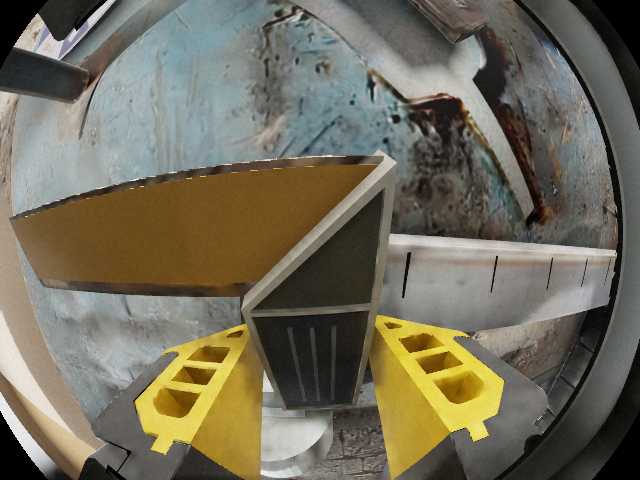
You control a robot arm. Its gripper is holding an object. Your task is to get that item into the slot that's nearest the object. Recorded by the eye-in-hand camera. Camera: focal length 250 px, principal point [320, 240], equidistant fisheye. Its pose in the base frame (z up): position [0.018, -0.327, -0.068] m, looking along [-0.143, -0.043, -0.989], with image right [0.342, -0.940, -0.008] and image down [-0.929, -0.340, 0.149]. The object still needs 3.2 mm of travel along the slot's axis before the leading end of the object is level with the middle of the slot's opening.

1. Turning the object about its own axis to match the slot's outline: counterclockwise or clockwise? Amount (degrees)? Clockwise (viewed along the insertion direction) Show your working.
Across its leading end, its midline runs from [283, 399] to [354, 395]
Matched to the slot, that would run from [283, 398] to [354, 396]
So it's rolled about 2° counterclockwise
So: 2° clockwise

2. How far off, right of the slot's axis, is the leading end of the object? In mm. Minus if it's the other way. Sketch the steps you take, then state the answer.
Leading end at [318, 398], slot at [268, 403]
Gap along the axis ≈ 3.2 mm
Pushed straight in, it lands at [319, 401]
Its miss has a component of 50.1 px right
Scale that way ≈ 1.75 px/mm
Offset = 50.1 / 1.75 = 28.6 mm
So: 28.6

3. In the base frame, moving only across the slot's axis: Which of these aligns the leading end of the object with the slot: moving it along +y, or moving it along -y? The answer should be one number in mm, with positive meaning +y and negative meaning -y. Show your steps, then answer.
Move right ≈ -28.6 mm, along [0.45, -0.85, -0.28]
Move farther from the camera ≈ 6.3 mm, along [0.12, 0.36, -0.92]
y: -28.6 × -0.85 + 6.3 × 0.36 = 26.6 mm
So: 26.6

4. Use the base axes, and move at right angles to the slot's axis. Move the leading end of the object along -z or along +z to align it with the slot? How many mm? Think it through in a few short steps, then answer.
Move right ≈ -28.6 mm, along [0.45, -0.85, -0.28]
Move farther from the camera ≈ 6.3 mm, along [0.12, 0.36, -0.92]
z: -28.6 × -0.28 + 6.3 × -0.92 = 2.2 mm
So: 2.2 mm +z

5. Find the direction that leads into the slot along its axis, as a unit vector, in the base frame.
[-0.89, -0.38, -0.26]

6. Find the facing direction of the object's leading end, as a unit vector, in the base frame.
[-0.85, -0.34, -0.40]

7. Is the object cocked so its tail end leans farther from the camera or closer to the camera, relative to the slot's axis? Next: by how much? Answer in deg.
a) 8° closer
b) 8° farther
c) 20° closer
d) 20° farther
a
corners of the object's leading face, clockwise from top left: [283, 388], [353, 384], [356, 406], [282, 410]
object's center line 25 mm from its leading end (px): [317, 379]
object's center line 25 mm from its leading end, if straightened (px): [315, 373]
